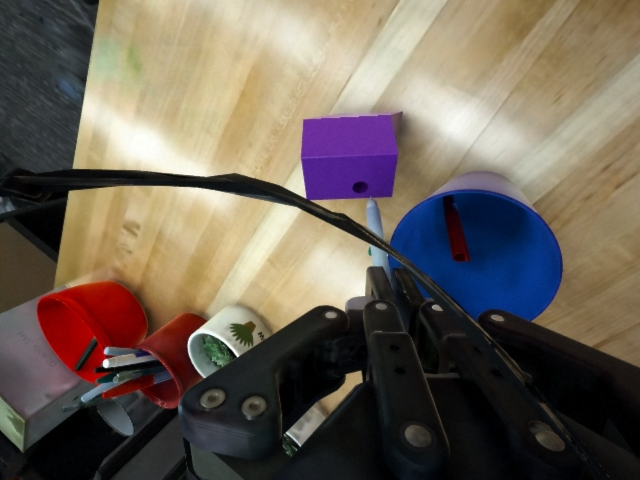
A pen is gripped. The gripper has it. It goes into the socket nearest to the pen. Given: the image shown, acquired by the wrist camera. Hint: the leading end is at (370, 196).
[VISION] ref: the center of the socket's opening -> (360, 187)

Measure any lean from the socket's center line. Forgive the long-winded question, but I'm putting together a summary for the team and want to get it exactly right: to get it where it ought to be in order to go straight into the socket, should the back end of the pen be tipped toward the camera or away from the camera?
Away

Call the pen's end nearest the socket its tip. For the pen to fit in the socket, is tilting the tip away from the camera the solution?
No

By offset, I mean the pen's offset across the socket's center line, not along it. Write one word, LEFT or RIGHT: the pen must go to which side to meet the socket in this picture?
LEFT

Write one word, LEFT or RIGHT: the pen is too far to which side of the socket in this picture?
RIGHT

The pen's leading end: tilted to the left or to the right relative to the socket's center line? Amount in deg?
left, 0.9°

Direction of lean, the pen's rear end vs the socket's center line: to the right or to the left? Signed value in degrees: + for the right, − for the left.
0.9

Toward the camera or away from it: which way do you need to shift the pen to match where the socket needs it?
Toward

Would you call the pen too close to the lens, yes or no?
No

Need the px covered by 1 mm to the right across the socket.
1.6

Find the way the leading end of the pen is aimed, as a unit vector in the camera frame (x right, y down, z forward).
[0.02, -0.71, 0.71]

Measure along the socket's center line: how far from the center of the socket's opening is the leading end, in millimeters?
7 mm

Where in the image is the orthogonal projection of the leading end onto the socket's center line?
(360, 195)

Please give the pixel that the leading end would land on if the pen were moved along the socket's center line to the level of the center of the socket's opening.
(370, 188)
